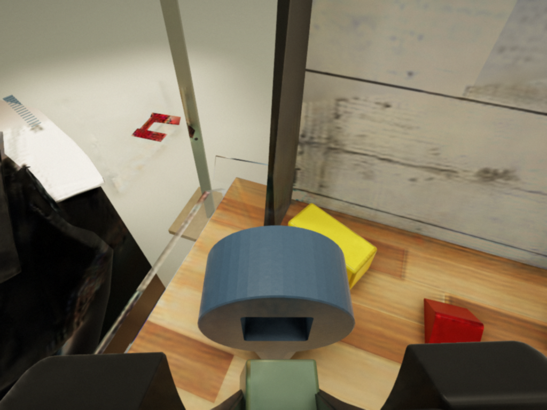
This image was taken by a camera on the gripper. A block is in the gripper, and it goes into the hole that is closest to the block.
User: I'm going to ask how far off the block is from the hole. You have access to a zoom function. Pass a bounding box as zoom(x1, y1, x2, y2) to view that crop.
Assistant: zoom(170, 240, 340, 410)
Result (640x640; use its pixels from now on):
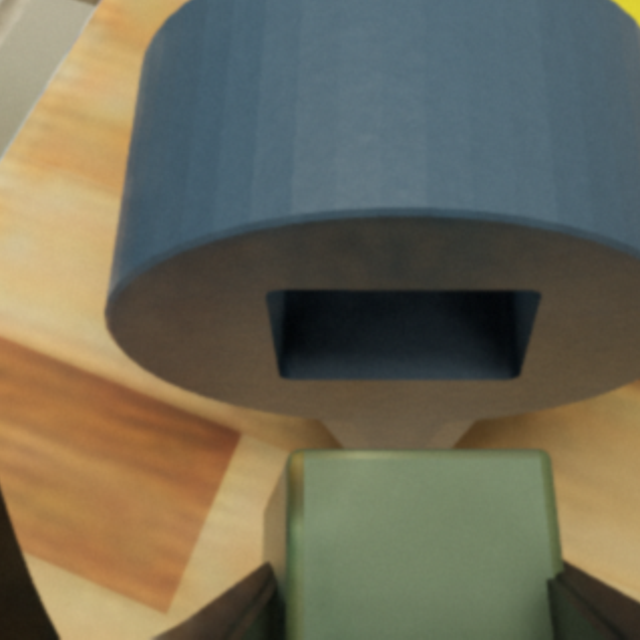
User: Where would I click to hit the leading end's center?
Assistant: (399, 477)
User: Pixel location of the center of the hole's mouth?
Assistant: (401, 338)
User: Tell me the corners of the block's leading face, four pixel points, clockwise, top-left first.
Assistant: (286, 445), (553, 446), (493, 503), (262, 504)
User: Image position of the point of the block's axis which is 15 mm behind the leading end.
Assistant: (404, 623)
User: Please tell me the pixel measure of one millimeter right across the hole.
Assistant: 7.7
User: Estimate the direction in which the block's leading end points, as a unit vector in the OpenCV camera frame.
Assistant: [-0.04, -0.78, 0.62]
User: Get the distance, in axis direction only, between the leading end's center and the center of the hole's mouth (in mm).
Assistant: 17.0 mm
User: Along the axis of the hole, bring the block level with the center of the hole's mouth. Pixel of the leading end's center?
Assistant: (398, 333)
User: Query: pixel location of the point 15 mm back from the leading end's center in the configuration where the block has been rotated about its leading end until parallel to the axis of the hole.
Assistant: (399, 623)
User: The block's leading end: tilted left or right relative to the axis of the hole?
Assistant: left
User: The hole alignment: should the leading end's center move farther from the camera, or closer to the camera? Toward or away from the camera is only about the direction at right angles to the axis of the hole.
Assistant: farther
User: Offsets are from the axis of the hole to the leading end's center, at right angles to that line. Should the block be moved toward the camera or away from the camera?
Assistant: away from the camera
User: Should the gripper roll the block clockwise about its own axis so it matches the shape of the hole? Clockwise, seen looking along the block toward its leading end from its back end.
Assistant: no
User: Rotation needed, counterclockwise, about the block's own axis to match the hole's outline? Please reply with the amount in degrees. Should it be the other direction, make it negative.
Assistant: 9
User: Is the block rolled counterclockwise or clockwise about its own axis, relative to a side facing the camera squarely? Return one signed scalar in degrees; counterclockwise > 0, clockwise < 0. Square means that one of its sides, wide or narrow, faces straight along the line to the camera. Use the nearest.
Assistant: -10
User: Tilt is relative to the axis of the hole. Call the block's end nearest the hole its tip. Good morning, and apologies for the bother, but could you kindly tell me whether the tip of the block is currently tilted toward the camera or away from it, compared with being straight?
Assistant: Toward
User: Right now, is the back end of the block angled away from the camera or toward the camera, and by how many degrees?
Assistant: Away from the camera, 2 degrees
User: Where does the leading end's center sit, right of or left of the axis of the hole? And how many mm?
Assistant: left, 0.3 mm
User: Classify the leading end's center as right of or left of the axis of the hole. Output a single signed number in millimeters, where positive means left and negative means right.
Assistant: 0.3
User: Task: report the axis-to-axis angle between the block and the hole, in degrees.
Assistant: 3°
